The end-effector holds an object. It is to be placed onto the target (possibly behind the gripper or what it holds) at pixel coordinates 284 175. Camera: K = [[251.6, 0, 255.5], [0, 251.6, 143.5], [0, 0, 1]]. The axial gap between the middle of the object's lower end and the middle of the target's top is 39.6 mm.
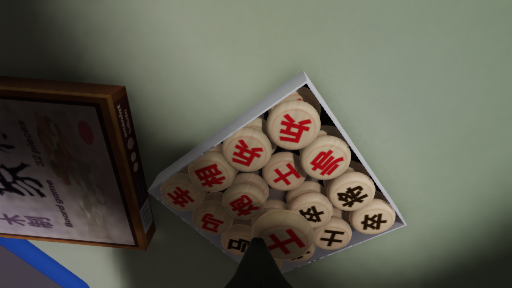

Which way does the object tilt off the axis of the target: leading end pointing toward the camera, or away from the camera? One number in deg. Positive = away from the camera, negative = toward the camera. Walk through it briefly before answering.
Leading end at (282, 227)
10 mm back along its center line: (282, 247)
If it were straight, that would be at (283, 247)
The difference has a component of 0.1 px toward the camera
At about 1.55 px/mm, that's 0.1 / 1.55 = 0.1 mm
Its back end leans asin(0.1 / 10) = 1° that way, so its leading end points away from the camera
Answer: +1

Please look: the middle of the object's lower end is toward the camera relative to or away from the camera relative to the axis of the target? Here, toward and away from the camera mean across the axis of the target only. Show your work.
Leading end at (282, 227), target at (284, 175)
Gap along the axis ≈ 39.6 mm
Pushed straight on, it lands at (280, 173)
Its miss has a component of 2.2 px toward the camera
Scale that way ≈ 1.35 px/mm
Offset = 2.2 / 1.35 = 1.6 mm
Answer: Toward

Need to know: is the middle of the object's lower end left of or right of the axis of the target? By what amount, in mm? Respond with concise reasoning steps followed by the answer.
Leading end at (282, 227), target at (284, 175)
Gap along the axis ≈ 39.6 mm
Pushed straight on, it lands at (280, 173)
Its miss has a component of 4.1 px left
Scale that way ≈ 1.71 px/mm
Offset = 4.1 / 1.71 = 2.4 mm
Answer: Left, 2.4 mm

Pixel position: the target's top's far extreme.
(285, 191)

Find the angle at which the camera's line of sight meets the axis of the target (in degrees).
38°

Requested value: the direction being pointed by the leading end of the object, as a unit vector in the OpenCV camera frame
[0.08, -0.51, 0.86]
